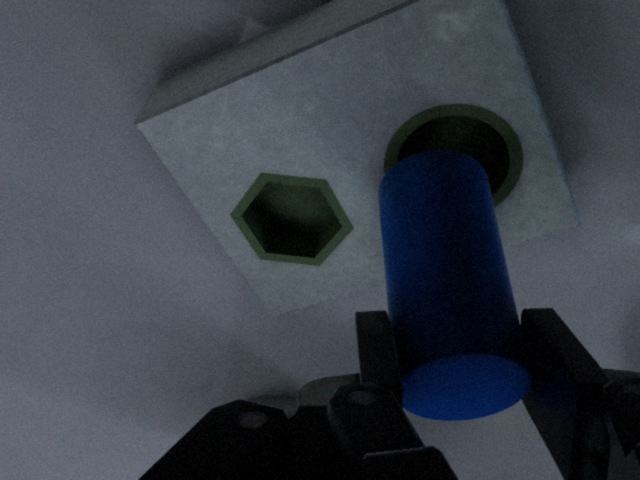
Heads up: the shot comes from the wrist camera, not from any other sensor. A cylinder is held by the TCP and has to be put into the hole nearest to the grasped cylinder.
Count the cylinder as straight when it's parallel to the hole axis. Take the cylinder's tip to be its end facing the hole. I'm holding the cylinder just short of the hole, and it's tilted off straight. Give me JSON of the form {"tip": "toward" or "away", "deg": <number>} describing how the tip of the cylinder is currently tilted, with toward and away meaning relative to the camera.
{"tip": "toward", "deg": 12}
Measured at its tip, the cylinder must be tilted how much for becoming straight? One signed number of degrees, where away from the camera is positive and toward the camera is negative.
+12°
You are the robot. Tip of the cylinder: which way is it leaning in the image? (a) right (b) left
b
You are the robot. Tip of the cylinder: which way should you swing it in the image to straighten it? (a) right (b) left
a
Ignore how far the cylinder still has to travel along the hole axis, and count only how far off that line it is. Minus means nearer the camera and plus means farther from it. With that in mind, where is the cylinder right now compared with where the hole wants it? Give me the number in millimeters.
+3.9 mm
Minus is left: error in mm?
-5.6 mm
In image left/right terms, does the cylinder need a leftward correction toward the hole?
No
